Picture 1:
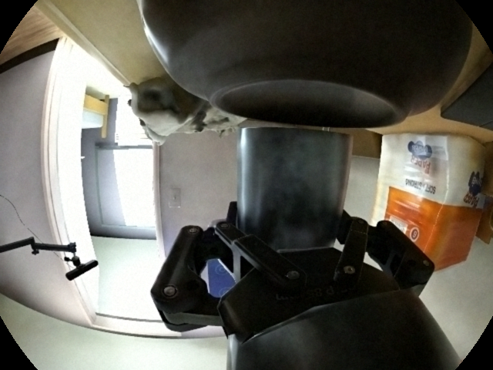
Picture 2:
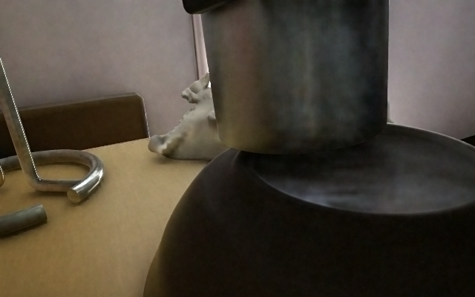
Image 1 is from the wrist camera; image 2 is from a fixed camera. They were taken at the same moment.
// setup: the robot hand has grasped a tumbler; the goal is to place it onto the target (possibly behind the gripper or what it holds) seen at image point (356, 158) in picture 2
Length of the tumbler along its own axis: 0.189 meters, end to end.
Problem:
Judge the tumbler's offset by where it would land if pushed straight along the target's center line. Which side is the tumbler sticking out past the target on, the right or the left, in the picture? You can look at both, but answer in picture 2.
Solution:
left

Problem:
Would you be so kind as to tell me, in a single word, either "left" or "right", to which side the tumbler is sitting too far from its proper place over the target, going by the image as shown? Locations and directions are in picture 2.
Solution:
left

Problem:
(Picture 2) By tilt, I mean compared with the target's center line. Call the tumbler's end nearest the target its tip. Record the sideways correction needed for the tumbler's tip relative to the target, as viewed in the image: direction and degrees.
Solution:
Left, 5°

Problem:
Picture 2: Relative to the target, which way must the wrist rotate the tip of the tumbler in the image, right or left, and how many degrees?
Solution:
Left, 5 degrees

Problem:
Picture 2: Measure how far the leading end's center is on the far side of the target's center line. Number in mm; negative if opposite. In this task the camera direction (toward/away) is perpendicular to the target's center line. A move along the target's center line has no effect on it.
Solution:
17

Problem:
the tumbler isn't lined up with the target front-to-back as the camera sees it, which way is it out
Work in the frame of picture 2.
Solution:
back, away from the camera

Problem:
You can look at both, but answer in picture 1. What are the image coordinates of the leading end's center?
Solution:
(295,130)

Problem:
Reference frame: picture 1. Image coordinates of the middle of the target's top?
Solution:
(308,108)

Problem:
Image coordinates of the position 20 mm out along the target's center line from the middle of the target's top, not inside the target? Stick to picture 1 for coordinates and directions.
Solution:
(306,144)

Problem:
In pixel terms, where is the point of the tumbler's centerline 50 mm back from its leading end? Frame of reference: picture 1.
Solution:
(290,199)

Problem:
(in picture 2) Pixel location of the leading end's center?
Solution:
(297,124)

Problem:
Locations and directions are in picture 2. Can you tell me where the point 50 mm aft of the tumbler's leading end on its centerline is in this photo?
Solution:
(290,17)

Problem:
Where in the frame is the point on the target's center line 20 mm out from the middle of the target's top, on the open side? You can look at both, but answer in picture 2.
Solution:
(360,114)

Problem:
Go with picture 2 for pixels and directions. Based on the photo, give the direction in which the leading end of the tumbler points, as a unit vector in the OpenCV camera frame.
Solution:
[0.13, 0.93, 0.33]

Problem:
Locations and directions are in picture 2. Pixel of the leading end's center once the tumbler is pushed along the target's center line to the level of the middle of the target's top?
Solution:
(297,142)

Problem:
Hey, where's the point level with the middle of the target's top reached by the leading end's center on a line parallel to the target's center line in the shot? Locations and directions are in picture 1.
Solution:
(296,117)
